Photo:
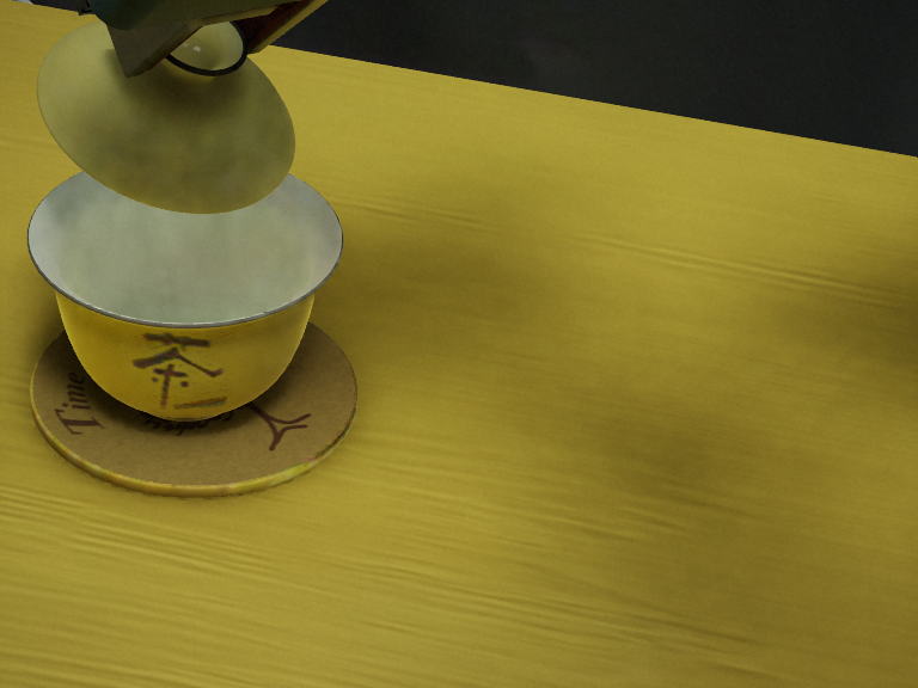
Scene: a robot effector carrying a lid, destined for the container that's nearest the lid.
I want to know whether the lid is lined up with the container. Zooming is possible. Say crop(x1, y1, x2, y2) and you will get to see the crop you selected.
crop(0, 0, 500, 500)
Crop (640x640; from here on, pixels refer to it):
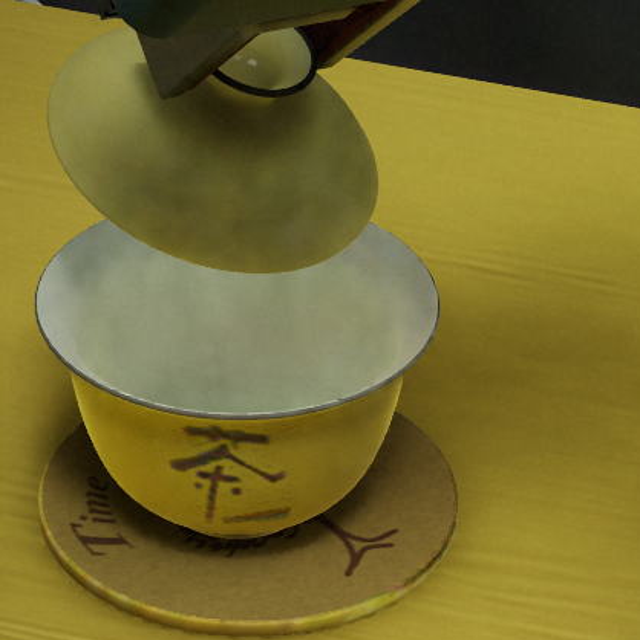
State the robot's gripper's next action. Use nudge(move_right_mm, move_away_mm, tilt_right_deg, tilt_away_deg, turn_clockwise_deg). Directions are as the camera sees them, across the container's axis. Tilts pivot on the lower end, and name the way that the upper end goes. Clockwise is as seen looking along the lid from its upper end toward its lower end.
nudge(5.6, -3.1, -16, 12, 0)
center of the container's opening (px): [238, 299]
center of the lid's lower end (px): [213, 148]
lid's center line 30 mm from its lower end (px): [253, 50]
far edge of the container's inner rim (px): [238, 196]
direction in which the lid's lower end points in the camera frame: [-0.36, 0.63, 0.69]
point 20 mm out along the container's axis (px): [239, 224]
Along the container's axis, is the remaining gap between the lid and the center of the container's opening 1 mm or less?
no
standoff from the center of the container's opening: 37.7 mm
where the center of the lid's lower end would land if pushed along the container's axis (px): [213, 292]
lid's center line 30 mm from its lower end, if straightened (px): [214, 28]
